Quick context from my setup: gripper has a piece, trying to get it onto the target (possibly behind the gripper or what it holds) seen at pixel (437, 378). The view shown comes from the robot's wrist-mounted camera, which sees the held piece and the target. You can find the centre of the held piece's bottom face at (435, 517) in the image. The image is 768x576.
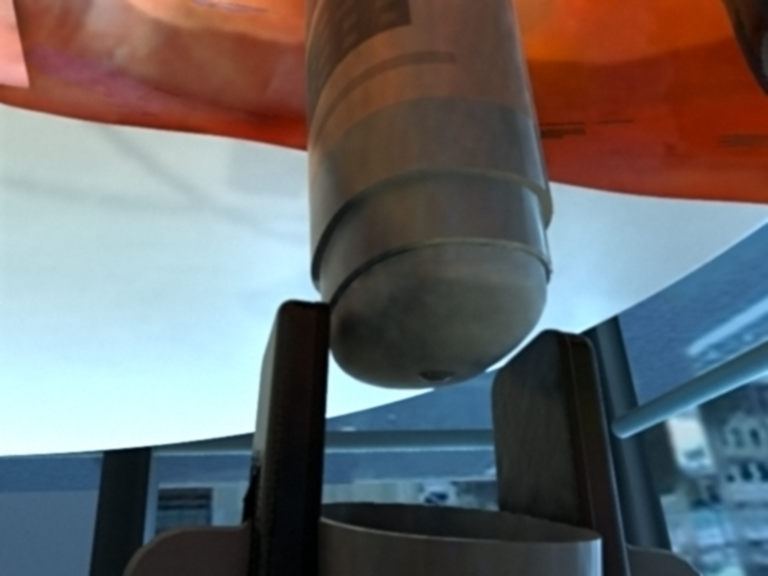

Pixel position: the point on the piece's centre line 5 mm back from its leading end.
(434, 561)

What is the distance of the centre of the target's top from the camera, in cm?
9.2 cm

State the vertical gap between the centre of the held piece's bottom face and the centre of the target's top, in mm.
18 mm

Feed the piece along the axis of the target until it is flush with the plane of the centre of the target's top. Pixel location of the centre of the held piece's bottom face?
(422, 374)

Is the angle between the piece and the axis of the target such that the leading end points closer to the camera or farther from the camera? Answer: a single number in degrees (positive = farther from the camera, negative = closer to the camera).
-10.5

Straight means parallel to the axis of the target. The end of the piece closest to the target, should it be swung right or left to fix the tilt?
It should be swung left.

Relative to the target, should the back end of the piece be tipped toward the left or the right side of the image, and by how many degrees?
Toward the right side, 7.9 degrees

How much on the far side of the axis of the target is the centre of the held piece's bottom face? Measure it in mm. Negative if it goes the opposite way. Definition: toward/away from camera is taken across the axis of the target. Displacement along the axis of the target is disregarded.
-2

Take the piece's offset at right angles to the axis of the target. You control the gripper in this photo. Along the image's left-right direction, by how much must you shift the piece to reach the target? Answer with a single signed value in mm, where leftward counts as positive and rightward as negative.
-2 mm
